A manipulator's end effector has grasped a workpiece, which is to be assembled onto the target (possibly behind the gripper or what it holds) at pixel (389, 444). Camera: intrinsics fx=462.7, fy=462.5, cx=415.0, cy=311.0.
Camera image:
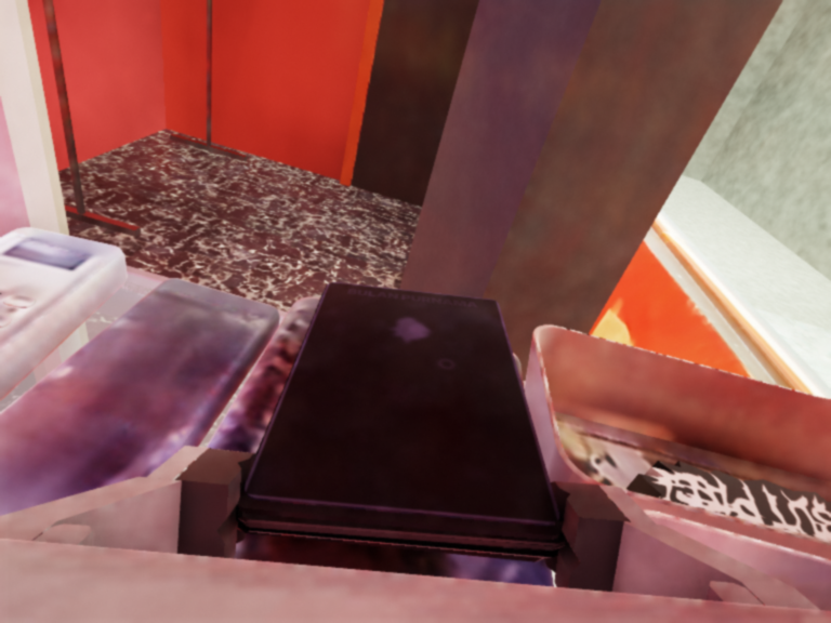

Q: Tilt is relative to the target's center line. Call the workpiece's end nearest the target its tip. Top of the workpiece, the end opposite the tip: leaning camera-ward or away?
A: Away

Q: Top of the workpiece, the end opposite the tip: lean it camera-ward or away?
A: Camera-ward

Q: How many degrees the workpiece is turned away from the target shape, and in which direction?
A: 4.1° counterclockwise

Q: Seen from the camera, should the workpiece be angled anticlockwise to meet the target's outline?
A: No

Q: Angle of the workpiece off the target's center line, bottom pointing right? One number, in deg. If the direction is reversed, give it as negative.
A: +8.6

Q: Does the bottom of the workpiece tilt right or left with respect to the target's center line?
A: right

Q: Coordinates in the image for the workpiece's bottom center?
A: (404, 394)

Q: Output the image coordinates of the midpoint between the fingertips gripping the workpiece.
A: (401, 494)

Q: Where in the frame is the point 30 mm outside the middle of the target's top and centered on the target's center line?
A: (412, 377)

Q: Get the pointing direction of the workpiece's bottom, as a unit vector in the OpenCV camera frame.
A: [-0.11, 0.86, 0.49]

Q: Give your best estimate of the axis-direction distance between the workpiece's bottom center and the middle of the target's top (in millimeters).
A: 23.2

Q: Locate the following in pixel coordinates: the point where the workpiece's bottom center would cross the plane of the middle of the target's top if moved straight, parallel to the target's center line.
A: (387, 445)

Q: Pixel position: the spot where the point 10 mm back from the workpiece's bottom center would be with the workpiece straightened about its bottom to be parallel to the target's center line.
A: (413, 369)
